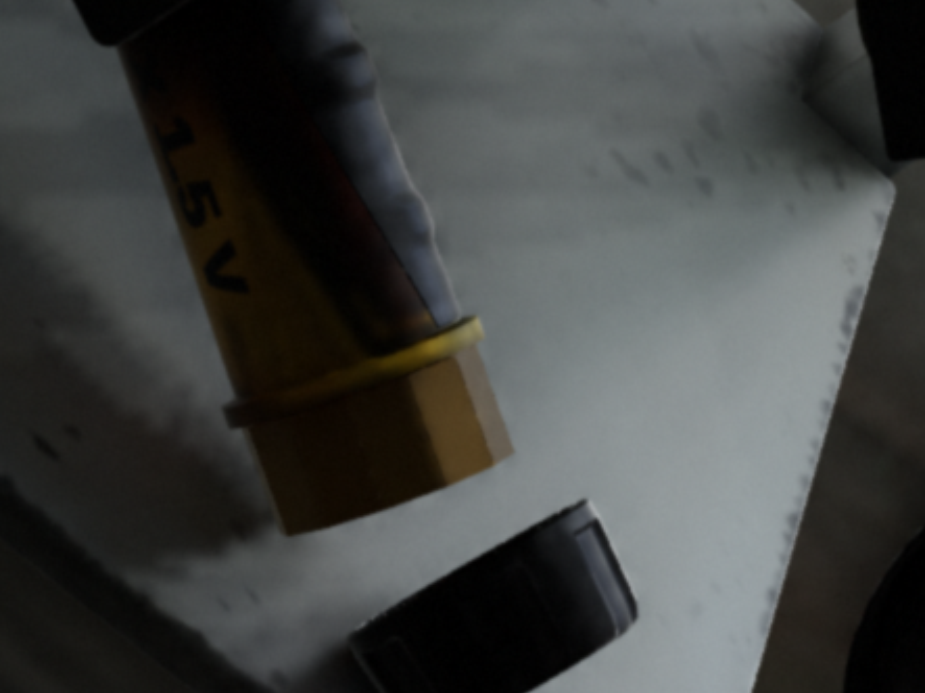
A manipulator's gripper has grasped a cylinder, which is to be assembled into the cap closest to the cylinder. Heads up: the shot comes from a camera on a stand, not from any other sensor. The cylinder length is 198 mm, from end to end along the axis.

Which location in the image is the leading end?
(397, 493)
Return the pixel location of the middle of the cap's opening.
(466, 566)
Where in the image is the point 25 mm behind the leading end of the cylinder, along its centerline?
(350, 366)
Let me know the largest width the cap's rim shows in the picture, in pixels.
254
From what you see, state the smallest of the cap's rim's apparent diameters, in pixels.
5
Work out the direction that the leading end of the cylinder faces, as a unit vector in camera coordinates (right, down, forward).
[0.33, 0.93, 0.12]
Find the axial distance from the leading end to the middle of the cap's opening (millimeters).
18.2
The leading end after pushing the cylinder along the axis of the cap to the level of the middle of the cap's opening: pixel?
(446, 578)
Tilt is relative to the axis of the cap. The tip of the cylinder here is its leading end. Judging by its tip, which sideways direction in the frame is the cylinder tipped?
Left
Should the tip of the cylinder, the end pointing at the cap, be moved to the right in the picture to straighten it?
Yes
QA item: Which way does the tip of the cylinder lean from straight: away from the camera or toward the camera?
The tip leans 5.7° away from the camera.
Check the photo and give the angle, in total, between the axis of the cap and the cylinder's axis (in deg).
11.5
